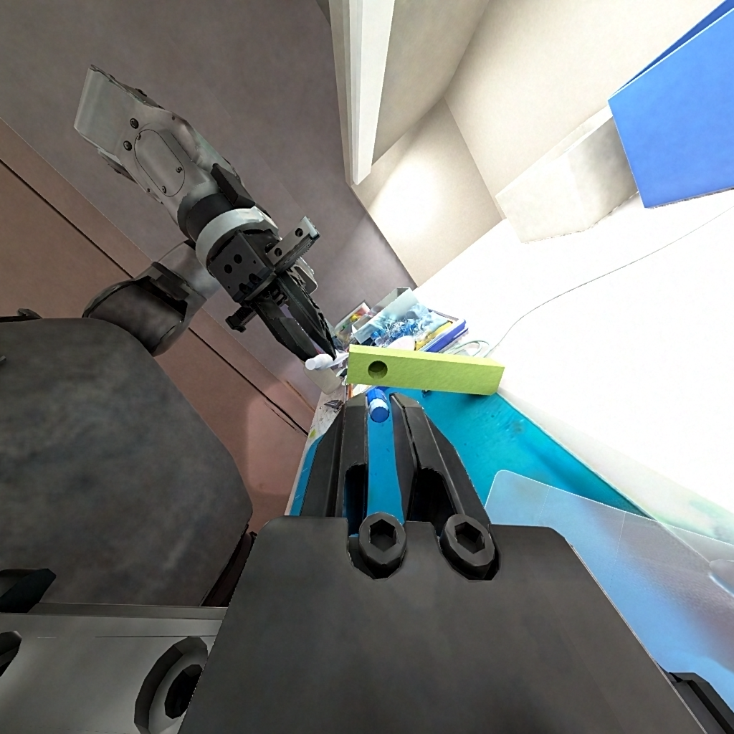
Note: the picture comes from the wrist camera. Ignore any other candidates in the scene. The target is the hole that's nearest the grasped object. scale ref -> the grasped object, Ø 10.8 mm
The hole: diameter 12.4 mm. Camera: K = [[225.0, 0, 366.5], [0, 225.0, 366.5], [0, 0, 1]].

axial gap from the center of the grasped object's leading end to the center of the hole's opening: 27.7 mm
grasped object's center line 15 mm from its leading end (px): [378, 410]
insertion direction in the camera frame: [-0.06, -0.35, 0.93]
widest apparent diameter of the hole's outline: 20 px
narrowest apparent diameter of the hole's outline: 18 px

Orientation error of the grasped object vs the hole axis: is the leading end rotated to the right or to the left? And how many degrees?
left, 2°

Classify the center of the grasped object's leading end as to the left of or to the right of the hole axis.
left
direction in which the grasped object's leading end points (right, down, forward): [-0.07, -0.23, 0.97]
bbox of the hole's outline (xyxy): [367, 360, 387, 379]
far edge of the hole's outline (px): [379, 379]
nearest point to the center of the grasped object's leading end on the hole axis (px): [383, 389]
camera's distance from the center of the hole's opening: 14.1 cm
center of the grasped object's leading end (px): [375, 398]
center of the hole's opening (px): [377, 370]

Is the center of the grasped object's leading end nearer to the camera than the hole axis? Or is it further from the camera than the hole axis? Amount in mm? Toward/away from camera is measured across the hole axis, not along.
further, 3.8 mm

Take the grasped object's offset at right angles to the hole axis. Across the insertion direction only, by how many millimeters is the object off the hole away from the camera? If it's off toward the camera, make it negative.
+3.8 mm
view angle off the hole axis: 22°

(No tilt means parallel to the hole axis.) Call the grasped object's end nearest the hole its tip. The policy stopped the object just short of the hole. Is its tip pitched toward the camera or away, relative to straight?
Its tip is pitched away from the camera.

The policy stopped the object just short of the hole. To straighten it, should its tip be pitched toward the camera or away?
Its tip should be pitched toward the camera.
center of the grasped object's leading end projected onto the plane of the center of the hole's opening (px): [371, 377]
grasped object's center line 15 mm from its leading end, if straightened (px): [378, 414]
